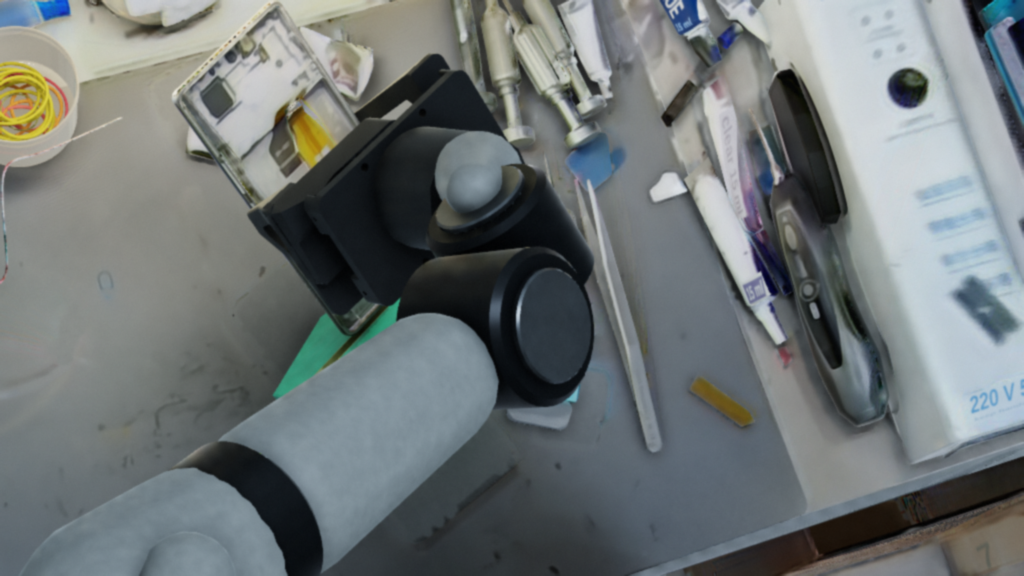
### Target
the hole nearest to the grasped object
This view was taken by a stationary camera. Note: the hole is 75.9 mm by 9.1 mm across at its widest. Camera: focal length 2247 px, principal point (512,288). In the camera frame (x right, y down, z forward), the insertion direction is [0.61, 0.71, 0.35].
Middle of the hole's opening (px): (367,324)
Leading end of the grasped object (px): (394,291)
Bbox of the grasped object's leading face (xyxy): [350, 246, 437, 338]
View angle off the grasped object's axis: 64°
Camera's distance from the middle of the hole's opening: 116.4 cm
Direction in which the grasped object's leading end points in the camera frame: [0.49, 0.73, 0.47]
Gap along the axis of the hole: 2.8 mm
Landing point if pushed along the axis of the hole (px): (397,295)
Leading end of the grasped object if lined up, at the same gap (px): (363,320)
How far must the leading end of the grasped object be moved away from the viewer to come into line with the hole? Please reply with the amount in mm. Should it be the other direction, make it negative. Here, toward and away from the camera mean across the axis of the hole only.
-1.7
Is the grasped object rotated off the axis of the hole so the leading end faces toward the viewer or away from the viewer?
Away
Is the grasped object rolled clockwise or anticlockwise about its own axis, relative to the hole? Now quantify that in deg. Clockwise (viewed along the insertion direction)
5° anticlockwise
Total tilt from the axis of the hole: 10°
